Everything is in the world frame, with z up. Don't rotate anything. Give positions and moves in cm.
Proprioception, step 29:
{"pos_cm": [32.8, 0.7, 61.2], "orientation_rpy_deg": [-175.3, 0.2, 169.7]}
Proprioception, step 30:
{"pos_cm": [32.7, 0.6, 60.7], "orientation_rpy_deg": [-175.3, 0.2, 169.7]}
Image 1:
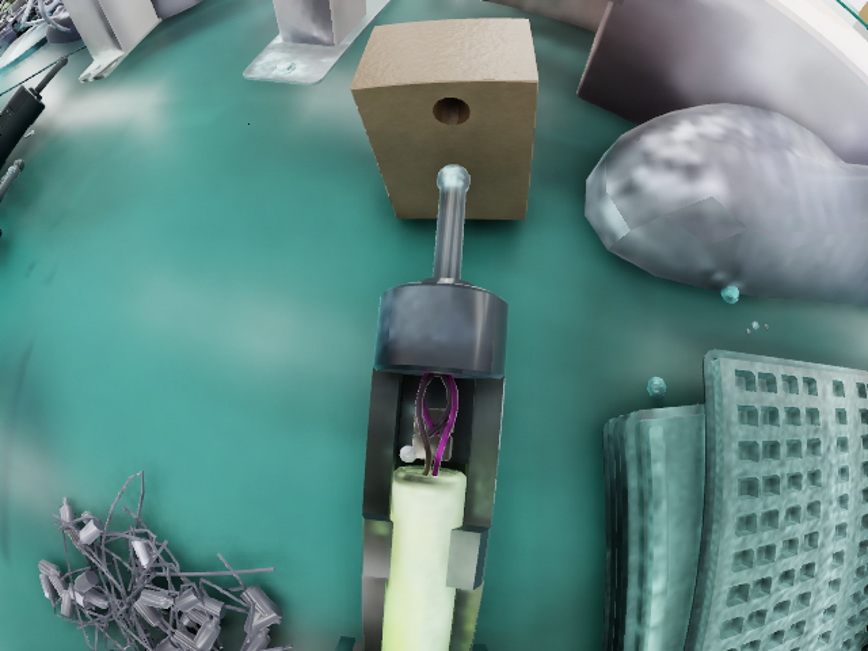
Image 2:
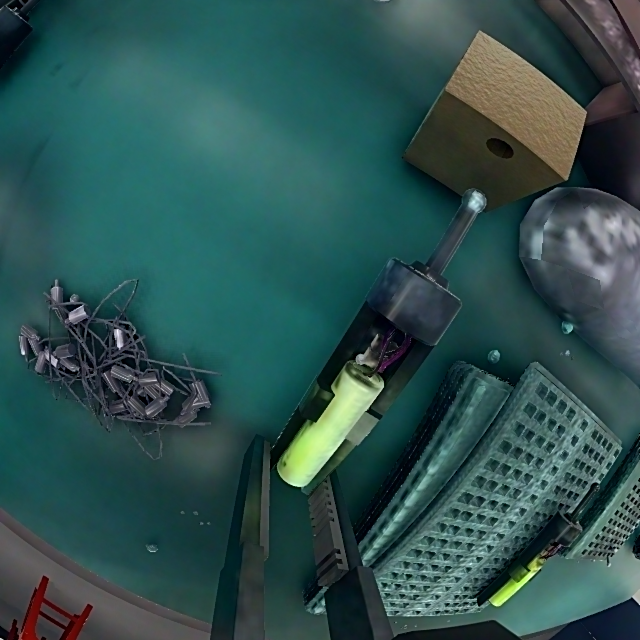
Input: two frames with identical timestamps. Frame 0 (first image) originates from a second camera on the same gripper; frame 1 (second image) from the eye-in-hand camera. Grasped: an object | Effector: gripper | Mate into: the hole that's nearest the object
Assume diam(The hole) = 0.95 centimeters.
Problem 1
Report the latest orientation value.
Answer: [-175.3, 0.2, 169.7]
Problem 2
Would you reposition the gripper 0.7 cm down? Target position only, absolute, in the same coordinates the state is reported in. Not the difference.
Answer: [32.7, 0.6, 60.0]
